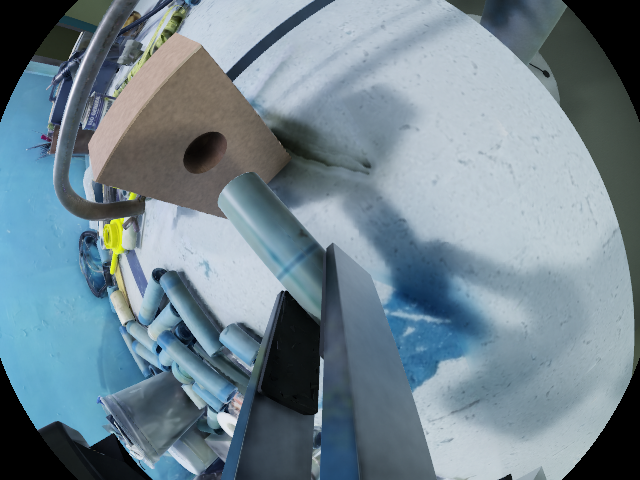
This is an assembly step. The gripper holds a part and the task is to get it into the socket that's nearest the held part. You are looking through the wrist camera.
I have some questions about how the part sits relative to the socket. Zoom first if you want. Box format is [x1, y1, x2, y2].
[120, 110, 370, 360]
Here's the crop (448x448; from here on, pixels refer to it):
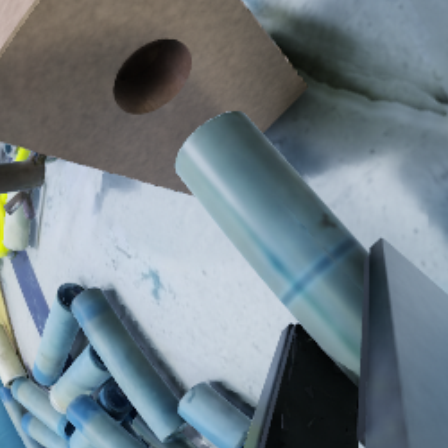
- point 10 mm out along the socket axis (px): [170, 97]
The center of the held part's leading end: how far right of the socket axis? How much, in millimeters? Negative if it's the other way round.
+0.4
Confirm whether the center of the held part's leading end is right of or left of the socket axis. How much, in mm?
right, 0.4 mm
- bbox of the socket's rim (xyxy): [113, 38, 191, 114]
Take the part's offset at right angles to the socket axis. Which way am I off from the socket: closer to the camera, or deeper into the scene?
Deeper into the scene.
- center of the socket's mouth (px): [153, 77]
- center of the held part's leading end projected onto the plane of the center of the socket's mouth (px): [167, 92]
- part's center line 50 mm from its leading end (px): [334, 287]
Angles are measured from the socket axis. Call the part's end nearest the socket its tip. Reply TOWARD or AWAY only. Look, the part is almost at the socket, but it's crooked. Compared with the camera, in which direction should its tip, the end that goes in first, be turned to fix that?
AWAY
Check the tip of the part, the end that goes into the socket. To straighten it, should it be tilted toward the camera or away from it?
Away from it
